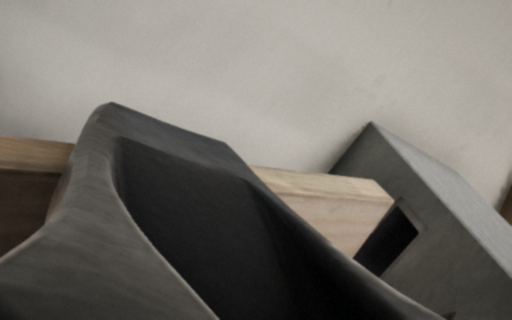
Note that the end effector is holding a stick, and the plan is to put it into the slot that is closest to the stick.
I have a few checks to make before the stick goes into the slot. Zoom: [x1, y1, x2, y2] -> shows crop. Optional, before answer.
[270, 80, 510, 320]
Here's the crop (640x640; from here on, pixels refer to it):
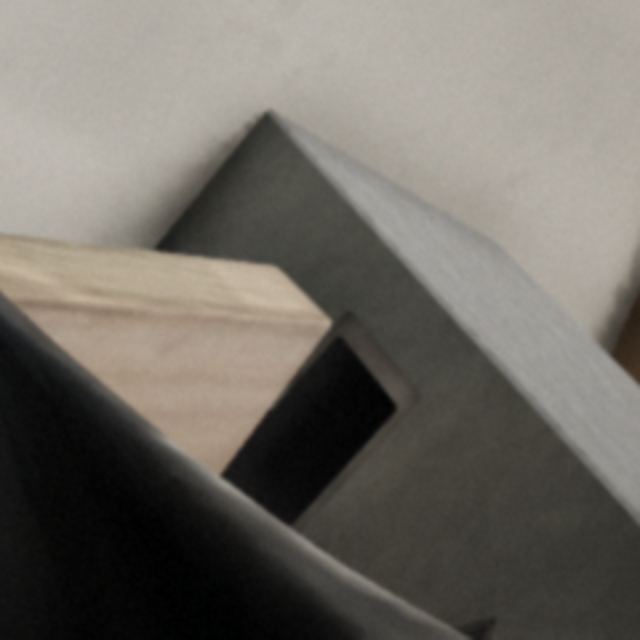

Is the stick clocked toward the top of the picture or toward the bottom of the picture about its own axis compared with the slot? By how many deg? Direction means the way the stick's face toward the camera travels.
Up, 0.5°

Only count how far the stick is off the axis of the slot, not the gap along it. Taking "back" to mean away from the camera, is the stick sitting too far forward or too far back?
too far forward

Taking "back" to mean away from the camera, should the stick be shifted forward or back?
back

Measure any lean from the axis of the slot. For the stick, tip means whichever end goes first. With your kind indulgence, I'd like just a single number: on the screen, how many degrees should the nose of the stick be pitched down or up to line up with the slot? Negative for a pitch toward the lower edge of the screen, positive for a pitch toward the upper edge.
-13.1°

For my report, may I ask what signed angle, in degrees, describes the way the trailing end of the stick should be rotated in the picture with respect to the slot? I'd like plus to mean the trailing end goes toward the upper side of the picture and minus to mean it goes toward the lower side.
+13.1°

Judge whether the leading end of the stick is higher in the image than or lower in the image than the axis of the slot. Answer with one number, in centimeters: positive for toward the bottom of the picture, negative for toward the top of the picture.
-0.4

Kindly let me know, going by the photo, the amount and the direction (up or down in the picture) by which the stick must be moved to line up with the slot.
Down, 4 mm

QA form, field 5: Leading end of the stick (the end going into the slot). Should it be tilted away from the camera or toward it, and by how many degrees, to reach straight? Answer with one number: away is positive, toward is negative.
-11.5°

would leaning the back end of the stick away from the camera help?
yes

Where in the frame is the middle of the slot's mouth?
(290, 456)

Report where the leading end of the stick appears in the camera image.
(244, 377)

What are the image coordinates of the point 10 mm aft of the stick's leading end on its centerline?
(166, 374)

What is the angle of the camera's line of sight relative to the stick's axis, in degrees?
36.0°

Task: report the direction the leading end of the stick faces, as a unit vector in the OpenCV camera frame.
[0.72, 0.09, 0.69]

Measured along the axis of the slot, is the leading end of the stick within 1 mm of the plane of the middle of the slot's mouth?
No

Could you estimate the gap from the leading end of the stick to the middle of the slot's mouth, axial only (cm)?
1.2 cm

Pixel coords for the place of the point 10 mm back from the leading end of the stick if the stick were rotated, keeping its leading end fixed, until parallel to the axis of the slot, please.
(158, 339)

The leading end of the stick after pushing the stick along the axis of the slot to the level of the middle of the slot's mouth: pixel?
(341, 421)
